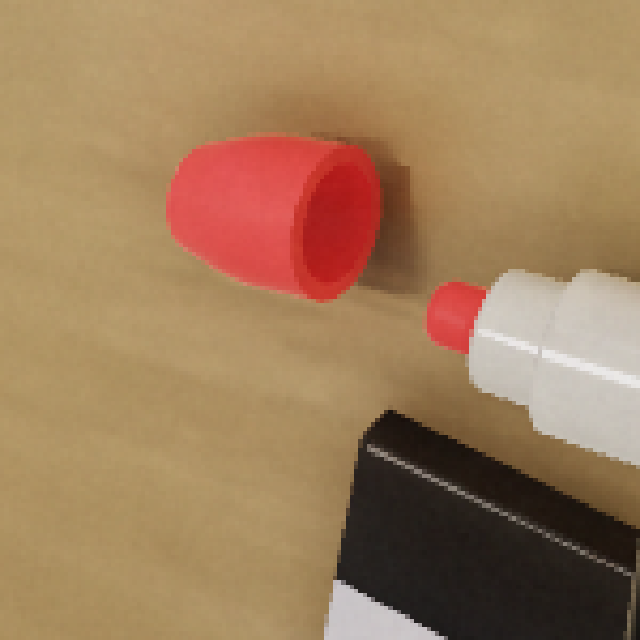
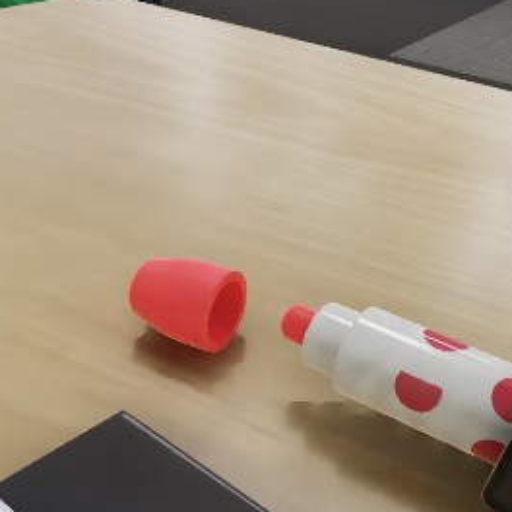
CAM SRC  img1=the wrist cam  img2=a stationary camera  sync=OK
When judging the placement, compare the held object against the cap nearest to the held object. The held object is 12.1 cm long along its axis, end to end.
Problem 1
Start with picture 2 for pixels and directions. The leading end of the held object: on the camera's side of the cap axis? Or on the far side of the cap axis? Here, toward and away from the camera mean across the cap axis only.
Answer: camera's side
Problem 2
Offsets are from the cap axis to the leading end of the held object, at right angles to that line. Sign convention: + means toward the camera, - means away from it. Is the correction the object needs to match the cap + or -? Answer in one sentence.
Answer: The correction is -.
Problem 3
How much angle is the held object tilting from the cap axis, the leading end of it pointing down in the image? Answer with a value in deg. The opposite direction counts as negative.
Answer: -5.5
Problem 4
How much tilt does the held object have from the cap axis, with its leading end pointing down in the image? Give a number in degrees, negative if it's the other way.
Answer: -5.5
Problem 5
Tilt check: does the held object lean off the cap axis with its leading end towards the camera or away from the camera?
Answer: away
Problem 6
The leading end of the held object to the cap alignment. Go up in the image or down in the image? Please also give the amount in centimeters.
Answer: down, 0.24 cm
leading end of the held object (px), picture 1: (434,308)
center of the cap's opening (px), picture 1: (338,223)
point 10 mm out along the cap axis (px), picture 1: (415,238)
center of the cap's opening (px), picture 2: (225,311)
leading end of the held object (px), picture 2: (287,318)
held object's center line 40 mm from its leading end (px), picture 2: (482,404)
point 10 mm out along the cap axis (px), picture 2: (269,326)
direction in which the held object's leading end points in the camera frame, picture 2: [-0.88, -0.36, 0.31]
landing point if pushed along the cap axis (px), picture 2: (214,295)
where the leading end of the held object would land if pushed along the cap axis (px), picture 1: (308,281)
